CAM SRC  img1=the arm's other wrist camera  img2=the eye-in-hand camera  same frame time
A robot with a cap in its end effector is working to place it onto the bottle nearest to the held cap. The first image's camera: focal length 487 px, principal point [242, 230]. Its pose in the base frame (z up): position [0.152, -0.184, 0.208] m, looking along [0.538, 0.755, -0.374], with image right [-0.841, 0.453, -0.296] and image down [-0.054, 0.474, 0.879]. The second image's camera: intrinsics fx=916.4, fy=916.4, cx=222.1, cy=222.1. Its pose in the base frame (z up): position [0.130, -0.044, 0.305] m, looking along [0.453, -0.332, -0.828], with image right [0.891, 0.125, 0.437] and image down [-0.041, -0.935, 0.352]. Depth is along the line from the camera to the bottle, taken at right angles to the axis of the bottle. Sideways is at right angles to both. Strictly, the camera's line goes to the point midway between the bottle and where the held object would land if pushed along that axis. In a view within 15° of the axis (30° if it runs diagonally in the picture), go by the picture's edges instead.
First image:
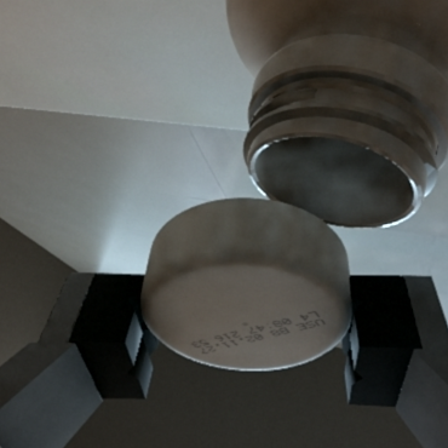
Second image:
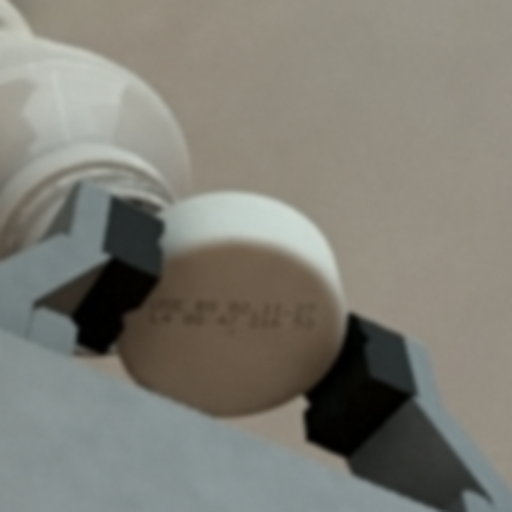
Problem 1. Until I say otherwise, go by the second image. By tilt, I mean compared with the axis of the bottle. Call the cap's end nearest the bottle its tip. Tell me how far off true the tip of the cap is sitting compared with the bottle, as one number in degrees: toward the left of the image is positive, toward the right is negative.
-23°
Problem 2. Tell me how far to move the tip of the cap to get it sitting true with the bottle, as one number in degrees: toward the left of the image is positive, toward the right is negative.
23°
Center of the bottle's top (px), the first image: [330, 187]
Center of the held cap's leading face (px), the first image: [248, 267]
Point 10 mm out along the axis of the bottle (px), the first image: [317, 235]
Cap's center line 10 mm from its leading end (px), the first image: [245, 310]
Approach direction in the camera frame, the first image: [0.30, -0.88, 0.37]
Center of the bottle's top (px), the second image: [112, 278]
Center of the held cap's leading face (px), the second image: [225, 288]
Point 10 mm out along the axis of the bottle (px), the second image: [131, 301]
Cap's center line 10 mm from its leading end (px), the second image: [229, 323]
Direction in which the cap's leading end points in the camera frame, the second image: [-0.06, -0.52, 0.86]
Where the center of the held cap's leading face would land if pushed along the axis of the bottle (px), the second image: [187, 253]
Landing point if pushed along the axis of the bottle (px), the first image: [270, 197]
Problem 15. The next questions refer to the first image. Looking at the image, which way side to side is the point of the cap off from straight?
Left
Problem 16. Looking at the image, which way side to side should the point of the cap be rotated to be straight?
Right
